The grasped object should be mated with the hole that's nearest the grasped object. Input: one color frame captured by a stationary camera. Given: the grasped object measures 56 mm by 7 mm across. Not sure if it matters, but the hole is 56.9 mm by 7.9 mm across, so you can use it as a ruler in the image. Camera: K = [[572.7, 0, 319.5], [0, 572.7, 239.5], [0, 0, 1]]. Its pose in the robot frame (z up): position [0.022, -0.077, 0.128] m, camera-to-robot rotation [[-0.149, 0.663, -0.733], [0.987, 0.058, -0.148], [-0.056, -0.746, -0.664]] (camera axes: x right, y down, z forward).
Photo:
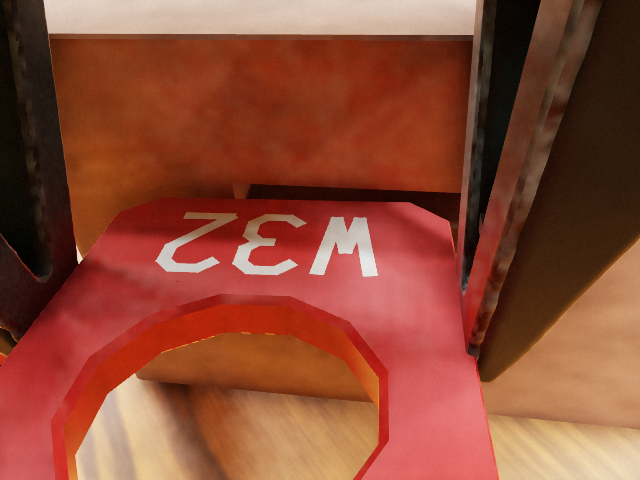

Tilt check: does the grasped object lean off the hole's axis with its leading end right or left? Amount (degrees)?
Left, 2°

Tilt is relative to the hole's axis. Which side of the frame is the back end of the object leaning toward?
Right

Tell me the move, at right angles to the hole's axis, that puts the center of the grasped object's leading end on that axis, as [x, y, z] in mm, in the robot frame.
[0.0, 18.3, 0.2]

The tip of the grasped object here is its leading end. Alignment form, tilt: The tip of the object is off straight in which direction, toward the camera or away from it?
The tip is off straight by 10° away from the camera.

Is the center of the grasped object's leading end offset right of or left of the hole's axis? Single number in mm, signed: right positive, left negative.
-17.9

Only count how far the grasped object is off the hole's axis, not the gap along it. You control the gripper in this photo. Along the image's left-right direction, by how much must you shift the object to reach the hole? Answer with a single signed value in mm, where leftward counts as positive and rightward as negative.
-17.9 mm

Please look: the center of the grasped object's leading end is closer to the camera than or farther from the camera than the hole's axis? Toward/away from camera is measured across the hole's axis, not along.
Farther

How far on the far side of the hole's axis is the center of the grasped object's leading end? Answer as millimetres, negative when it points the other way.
3.7

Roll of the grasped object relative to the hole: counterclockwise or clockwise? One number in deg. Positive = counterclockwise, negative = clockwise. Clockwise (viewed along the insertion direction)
-1
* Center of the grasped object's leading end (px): (285, 216)
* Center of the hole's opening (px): (389, 207)
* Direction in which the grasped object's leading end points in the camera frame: [0.09, -0.54, 0.84]
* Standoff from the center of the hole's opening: 3.6 mm
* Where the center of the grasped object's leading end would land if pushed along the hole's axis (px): (289, 203)
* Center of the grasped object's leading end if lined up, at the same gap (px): (387, 220)
